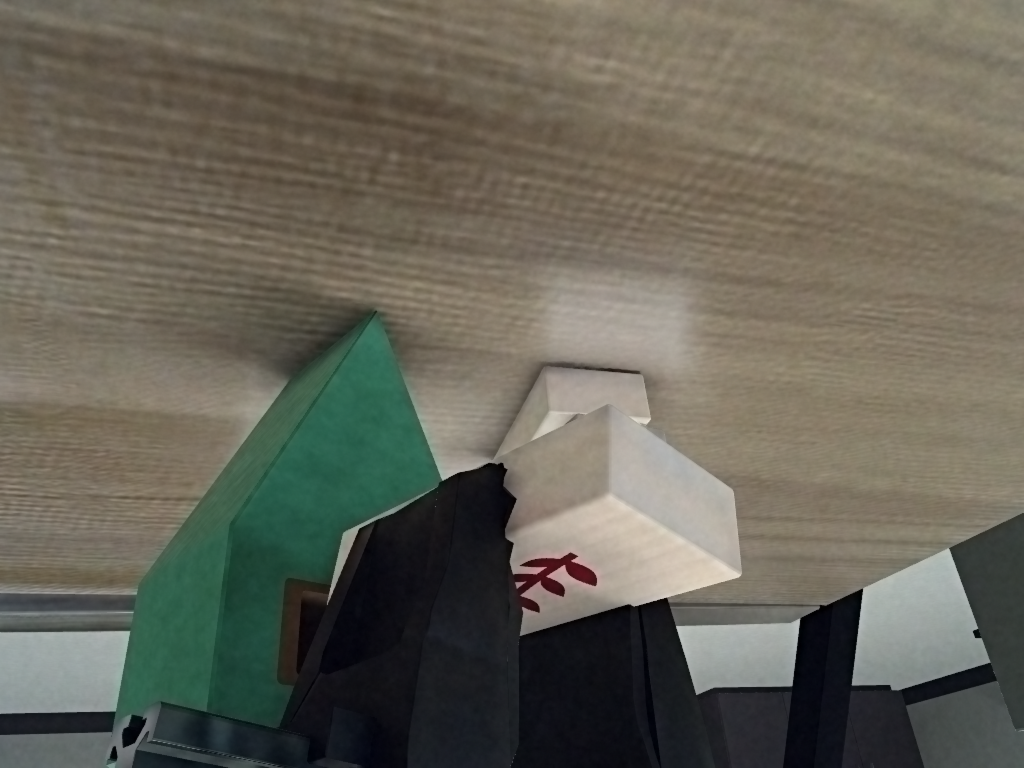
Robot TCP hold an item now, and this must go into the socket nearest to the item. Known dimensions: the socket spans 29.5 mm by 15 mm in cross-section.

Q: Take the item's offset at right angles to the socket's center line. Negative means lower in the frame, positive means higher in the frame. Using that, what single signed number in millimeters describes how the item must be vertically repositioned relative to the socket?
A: -5.4 mm

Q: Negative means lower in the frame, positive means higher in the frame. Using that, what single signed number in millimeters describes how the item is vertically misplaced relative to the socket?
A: +5.4 mm

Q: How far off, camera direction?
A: 0.8 mm too close to the camera.

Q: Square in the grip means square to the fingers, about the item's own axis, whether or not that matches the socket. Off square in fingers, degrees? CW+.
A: +2°

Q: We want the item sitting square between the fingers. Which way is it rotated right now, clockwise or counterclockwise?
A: Right now it's rotated clockwise, by 2°.

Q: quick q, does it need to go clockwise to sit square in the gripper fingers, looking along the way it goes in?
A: no

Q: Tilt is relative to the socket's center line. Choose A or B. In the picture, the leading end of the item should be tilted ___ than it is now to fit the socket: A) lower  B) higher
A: A

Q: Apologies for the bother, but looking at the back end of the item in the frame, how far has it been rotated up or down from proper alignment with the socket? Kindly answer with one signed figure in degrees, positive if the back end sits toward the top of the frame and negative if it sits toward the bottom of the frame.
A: -2°

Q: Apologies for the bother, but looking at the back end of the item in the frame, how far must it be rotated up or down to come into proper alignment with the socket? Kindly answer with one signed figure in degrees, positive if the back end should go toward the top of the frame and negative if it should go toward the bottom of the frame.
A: +2°

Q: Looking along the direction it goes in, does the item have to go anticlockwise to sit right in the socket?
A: Yes

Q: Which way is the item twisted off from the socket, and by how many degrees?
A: Clockwise, 10°
